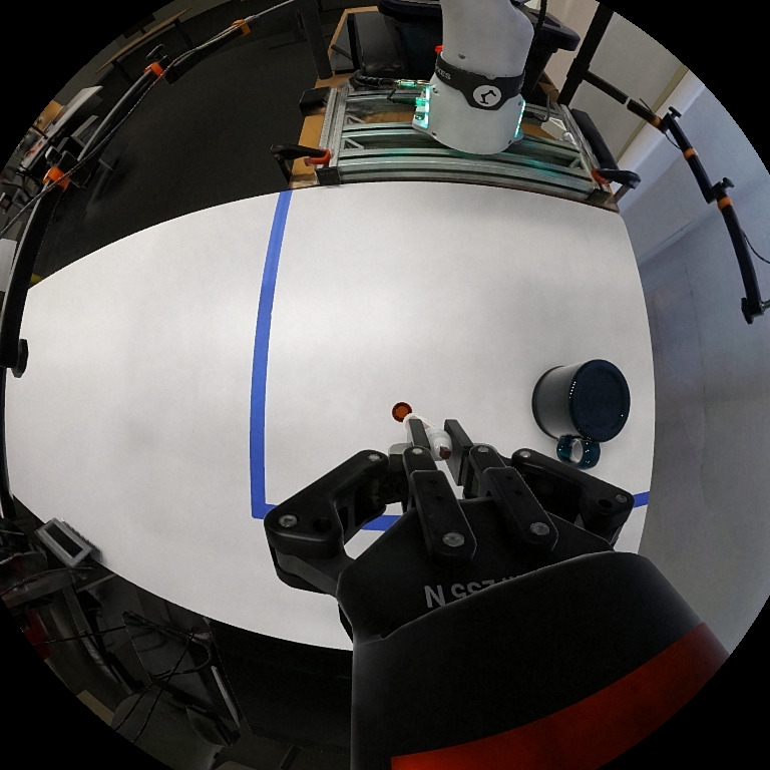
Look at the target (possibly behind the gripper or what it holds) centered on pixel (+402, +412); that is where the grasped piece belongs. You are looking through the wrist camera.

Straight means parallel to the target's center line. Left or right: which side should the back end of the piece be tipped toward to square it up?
Left

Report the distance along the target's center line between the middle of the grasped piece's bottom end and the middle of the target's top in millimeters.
Can't tell exactly from nearly end-on: roughly 0 to 18 mm. A look from the side would help.
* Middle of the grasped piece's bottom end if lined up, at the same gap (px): (402, 412)

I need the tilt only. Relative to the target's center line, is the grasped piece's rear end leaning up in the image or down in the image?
Down

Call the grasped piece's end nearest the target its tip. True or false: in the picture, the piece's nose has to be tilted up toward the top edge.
False

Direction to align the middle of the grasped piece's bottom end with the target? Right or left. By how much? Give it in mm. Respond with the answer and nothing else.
9.2 mm left

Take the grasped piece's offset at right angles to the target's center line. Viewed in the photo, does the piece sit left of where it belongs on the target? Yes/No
No
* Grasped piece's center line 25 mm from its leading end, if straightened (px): (414, 425)
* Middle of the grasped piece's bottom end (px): (413, 423)
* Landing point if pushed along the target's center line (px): (412, 422)

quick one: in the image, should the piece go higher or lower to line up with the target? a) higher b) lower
a

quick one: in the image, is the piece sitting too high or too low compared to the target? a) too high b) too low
b
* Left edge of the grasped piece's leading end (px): (402, 423)
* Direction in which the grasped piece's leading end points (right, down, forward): [-0.04, 0.00, 1.00]
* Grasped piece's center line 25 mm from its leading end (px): (417, 427)
